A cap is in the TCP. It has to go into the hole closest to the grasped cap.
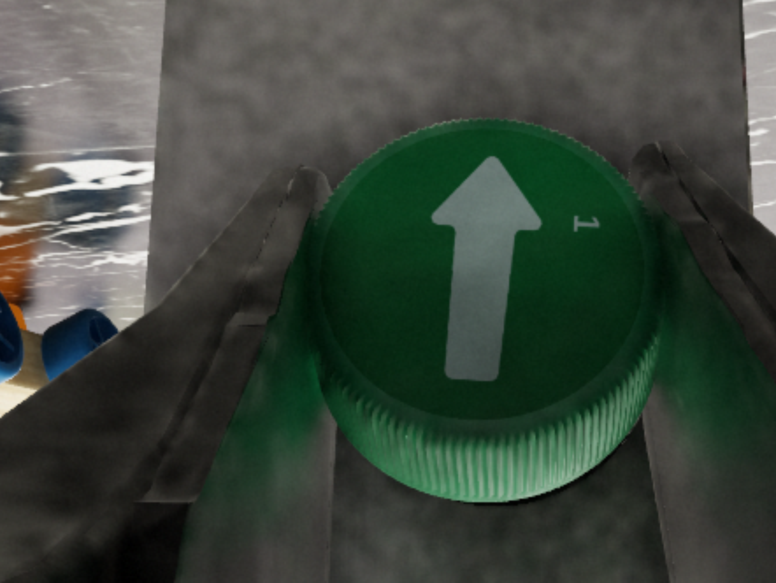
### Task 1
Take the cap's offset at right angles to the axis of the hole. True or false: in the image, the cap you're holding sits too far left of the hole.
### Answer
True
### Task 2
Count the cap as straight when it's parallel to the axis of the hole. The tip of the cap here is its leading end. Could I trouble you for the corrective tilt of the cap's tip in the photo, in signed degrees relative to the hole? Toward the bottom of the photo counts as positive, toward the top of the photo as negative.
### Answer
-15°
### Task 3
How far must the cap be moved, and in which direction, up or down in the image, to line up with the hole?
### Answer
3.2 mm up
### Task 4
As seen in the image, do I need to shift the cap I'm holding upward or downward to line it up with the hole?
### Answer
upward
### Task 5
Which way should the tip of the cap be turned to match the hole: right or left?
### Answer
Left
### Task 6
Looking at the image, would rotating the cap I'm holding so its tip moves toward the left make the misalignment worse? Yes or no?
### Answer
No
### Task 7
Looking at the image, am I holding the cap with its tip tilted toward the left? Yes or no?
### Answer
No
